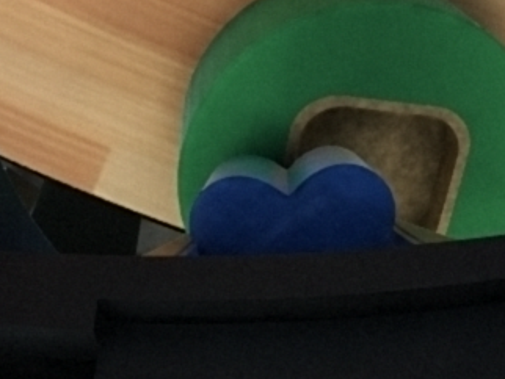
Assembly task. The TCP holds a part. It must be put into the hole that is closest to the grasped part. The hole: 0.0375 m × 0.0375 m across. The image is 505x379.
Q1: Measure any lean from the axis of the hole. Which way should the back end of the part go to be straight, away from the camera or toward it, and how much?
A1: Away from the camera, 20 degrees.
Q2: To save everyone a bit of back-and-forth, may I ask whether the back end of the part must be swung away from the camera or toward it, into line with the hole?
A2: Away
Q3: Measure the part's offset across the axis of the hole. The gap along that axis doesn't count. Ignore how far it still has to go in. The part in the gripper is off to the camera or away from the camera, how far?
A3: Away from the camera, 0.9 mm.
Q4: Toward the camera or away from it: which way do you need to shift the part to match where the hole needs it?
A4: Toward
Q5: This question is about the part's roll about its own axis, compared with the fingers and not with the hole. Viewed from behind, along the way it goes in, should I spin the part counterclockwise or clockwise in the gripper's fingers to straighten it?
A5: clockwise
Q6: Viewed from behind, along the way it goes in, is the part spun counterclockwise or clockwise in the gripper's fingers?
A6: counterclockwise
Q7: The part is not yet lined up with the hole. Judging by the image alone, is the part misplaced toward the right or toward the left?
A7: Toward the left
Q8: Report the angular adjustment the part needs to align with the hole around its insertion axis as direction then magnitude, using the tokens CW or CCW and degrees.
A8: CW 16
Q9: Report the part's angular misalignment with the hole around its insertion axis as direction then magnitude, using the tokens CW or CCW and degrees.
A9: CCW 16
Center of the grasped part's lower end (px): [293, 229]
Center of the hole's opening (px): [371, 185]
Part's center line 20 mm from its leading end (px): [295, 247]
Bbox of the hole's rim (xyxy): [276, 100, 467, 258]
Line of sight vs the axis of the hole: 29°
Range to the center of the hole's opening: 18.7 cm
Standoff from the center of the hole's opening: 7.0 mm
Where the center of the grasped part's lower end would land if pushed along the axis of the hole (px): [290, 214]
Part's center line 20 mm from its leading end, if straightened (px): [303, 276]
